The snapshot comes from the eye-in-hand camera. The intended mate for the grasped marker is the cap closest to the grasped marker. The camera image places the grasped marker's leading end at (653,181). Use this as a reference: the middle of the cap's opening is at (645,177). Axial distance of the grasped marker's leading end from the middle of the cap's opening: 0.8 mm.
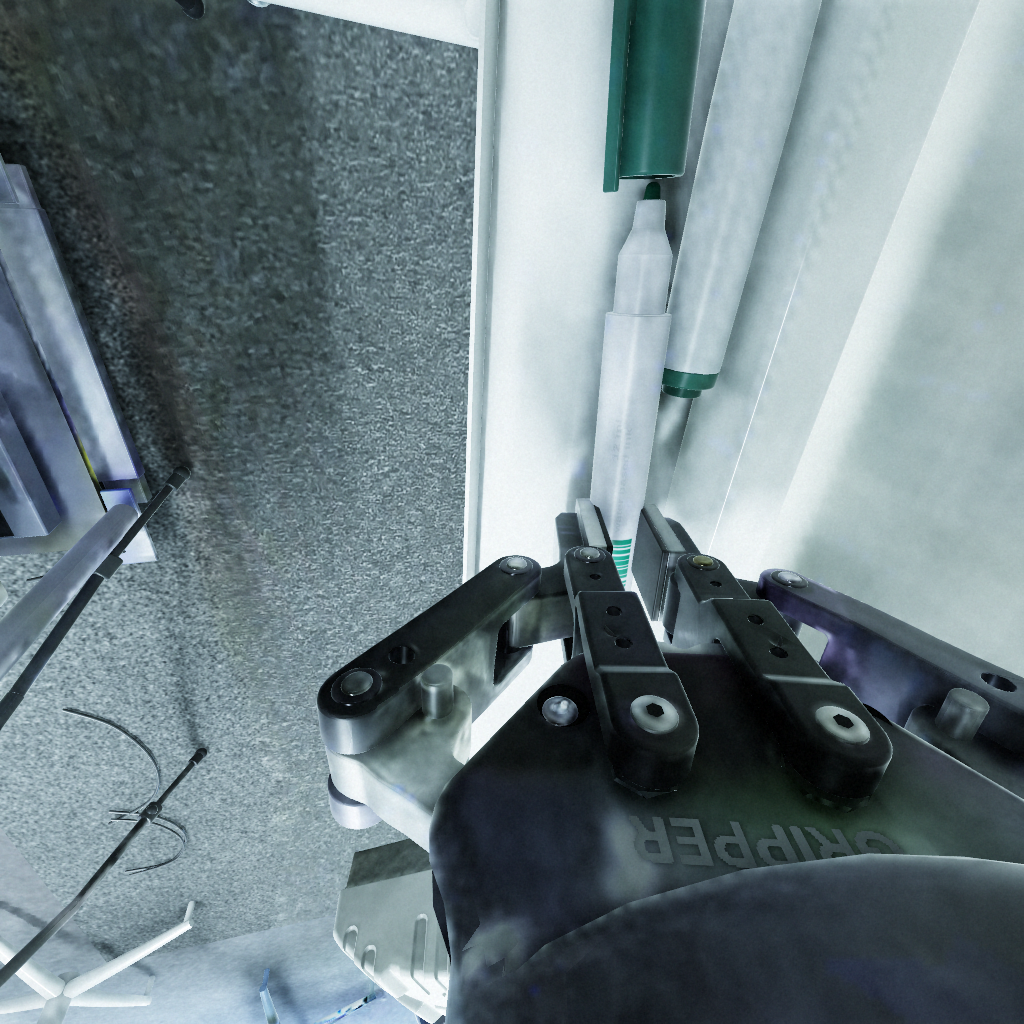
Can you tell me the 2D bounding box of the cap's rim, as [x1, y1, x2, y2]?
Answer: [615, 174, 675, 179]

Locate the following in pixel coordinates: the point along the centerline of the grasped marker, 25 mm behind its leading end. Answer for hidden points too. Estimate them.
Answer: (640,293)

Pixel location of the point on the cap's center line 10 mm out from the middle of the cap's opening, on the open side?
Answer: (640,226)

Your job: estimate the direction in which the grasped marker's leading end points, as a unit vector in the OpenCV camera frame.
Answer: [0.01, -0.90, -0.44]

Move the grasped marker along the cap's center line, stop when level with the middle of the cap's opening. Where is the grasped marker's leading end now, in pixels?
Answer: (654,178)

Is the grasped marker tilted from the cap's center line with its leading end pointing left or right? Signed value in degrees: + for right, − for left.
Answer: 1

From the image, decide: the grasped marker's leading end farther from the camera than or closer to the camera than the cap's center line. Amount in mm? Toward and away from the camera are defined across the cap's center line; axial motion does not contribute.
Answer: Can't tell exactly from this view: somewhere between 9 mm closer and 7 mm farther. I'd look again from closer, or from another side.

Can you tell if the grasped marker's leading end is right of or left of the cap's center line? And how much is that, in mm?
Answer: 2 mm right

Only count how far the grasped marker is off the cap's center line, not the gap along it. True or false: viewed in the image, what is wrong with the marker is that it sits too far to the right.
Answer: True

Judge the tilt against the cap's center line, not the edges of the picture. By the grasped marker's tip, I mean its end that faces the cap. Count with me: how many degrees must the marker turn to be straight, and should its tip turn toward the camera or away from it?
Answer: 5 degrees, toward the camera.

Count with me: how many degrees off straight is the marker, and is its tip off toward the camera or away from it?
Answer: 5 degrees, away from the camera.
